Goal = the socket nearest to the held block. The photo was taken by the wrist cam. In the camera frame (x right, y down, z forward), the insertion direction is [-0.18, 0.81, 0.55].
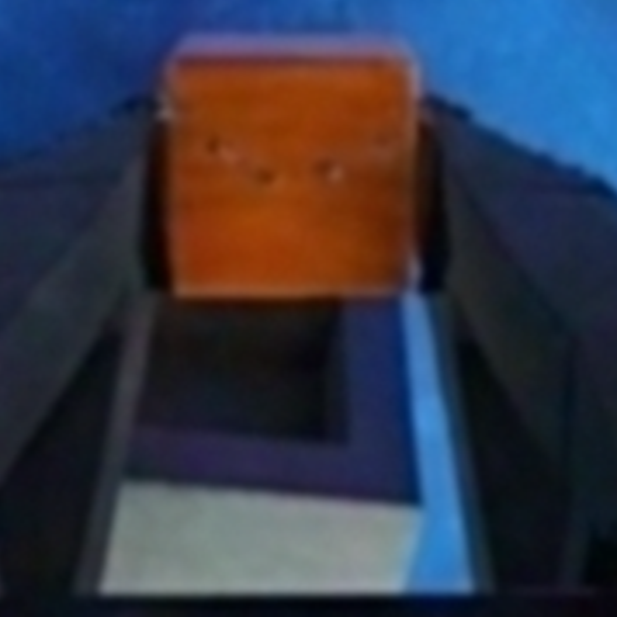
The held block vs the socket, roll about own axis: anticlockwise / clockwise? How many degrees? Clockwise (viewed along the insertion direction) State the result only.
3 degrees clockwise
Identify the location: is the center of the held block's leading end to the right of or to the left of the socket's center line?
right
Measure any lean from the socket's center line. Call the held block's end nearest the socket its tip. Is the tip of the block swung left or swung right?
It's swung right.
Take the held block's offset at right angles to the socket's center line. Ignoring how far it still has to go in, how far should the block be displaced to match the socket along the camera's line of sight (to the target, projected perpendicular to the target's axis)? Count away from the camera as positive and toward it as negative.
+7.0 mm
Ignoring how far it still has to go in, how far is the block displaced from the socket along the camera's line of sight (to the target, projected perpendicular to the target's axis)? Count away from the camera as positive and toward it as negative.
-7.0 mm
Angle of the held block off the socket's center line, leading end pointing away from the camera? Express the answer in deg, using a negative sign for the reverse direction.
-25
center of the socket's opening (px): (239, 355)
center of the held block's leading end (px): (291, 266)
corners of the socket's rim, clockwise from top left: (138, 271), (343, 295), (350, 447), (119, 423)
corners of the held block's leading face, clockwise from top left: (185, 240), (397, 240), (414, 296), (167, 297)
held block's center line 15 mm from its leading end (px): (291, 133)
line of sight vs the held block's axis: 76 degrees
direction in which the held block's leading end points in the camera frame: [-0.01, 0.99, 0.15]
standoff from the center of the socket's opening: 2.11 cm
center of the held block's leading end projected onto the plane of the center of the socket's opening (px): (263, 401)
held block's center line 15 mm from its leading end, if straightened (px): (314, 158)
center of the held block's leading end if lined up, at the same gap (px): (264, 221)
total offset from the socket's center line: 0.80 cm
